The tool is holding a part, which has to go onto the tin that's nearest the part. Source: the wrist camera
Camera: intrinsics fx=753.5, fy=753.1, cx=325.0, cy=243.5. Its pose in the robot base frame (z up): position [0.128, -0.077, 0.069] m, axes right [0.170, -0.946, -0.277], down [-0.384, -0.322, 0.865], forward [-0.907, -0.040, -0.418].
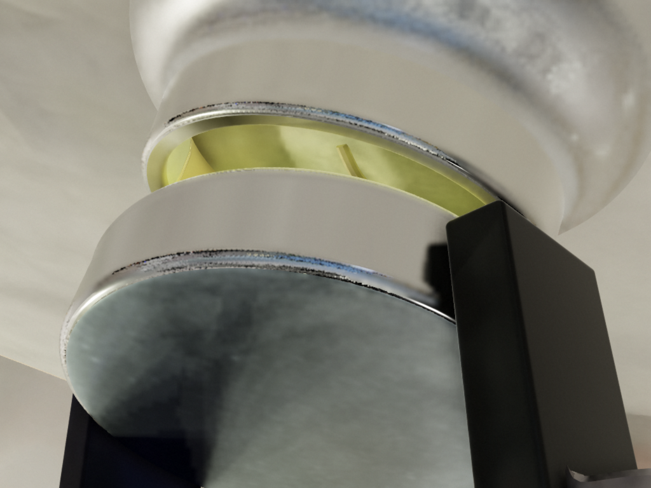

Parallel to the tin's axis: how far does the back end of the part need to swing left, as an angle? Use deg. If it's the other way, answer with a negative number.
5
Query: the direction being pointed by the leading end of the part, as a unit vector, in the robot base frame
[-0.28, 0.06, -0.96]
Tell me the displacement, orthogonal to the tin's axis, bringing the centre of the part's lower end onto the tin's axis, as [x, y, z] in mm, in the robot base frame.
[4.4, 1.4, 0.0]
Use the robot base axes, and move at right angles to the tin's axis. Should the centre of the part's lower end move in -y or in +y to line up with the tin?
+y
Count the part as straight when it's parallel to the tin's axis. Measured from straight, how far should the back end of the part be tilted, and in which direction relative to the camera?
16°, away from the camera
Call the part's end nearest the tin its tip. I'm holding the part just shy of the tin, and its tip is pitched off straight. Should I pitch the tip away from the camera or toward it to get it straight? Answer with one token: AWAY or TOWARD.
TOWARD
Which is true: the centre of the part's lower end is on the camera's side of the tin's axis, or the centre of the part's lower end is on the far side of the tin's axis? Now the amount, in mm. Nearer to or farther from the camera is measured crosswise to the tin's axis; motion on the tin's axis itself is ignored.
4.5 mm to the far side
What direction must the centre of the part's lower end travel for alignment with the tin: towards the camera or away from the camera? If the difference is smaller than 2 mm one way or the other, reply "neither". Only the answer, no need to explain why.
towards
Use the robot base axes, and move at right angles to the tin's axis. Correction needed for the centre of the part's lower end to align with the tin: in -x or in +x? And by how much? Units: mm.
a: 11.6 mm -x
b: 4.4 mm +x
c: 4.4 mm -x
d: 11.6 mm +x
b
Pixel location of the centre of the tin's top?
[335, 240]
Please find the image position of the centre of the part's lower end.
[315, 334]
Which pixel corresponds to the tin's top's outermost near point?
[369, 126]
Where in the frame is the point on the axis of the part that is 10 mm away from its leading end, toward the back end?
[302, 396]
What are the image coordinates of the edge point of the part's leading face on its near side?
[358, 174]
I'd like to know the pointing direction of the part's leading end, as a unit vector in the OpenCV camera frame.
[0.16, -0.74, 0.65]
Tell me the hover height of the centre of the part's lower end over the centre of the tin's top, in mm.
12.8
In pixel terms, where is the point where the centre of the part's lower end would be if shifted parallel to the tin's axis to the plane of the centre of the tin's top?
[339, 254]
